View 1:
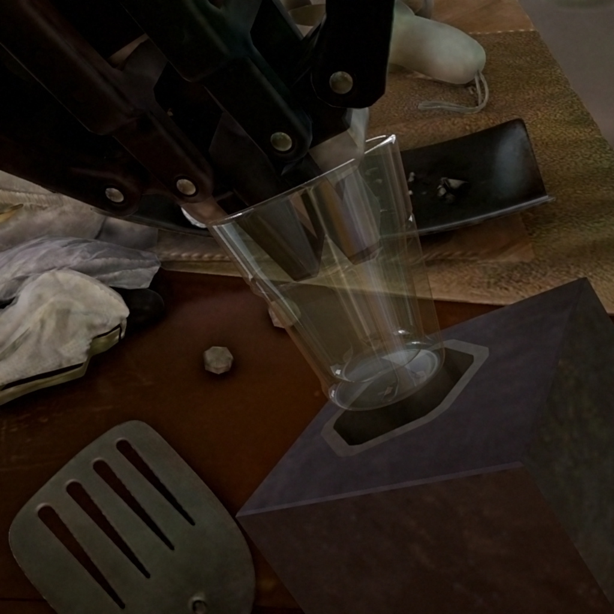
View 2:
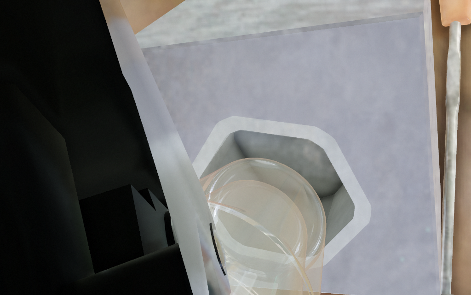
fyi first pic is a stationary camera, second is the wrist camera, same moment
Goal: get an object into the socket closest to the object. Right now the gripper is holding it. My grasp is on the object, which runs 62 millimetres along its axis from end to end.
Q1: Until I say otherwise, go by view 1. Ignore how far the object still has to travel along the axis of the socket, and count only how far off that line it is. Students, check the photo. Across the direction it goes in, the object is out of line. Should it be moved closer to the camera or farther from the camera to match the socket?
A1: Closer
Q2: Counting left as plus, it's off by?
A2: 0.7 mm
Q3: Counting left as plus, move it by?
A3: -0.7 mm
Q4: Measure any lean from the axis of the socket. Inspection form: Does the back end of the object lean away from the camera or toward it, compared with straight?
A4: The back end leans 7° toward the camera.
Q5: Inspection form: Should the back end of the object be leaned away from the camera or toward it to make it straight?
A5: The back end should be leaned 7° away from the camera.
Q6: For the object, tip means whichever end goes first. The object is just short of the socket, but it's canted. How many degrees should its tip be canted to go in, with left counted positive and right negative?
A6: -8°
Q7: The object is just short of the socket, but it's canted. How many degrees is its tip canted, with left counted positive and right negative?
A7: +8°
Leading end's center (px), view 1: (387, 377)
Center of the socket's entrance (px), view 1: (400, 392)
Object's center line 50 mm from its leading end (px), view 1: (316, 219)
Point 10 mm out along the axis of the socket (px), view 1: (382, 364)
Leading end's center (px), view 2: (264, 214)
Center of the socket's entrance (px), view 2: (273, 197)
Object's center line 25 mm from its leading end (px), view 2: (233, 261)
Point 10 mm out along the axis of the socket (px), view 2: (263, 218)
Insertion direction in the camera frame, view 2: [0.32, -0.51, 0.80]
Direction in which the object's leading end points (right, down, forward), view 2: [0.35, -0.34, 0.88]
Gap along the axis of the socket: 5.1 mm
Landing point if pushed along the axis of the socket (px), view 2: (269, 204)
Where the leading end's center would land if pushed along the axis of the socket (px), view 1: (396, 391)
